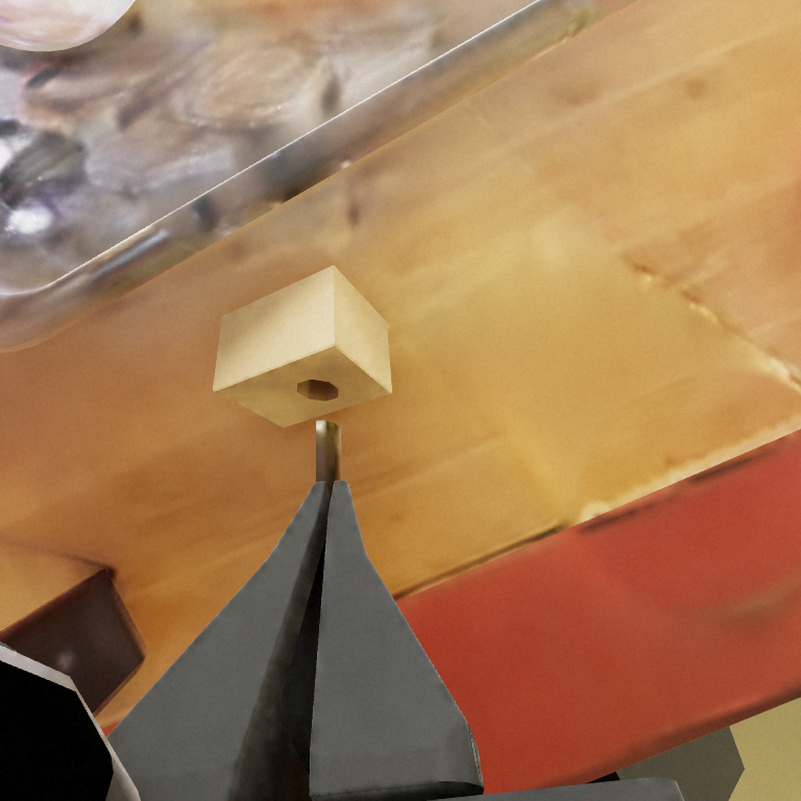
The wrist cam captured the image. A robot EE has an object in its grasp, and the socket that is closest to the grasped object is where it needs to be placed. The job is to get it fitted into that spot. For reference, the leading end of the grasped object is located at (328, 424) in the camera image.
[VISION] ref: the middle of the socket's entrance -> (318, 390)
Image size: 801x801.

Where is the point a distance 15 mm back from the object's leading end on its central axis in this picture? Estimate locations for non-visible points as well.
(328, 469)

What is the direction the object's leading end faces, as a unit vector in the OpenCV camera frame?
[-0.08, -0.87, 0.49]

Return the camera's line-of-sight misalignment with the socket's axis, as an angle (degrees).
60.5

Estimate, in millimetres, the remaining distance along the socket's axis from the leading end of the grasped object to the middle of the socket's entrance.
12.3 mm

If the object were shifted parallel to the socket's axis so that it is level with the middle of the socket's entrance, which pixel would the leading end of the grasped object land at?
(328, 390)

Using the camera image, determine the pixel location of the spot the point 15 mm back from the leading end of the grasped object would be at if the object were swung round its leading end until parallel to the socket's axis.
(328, 470)
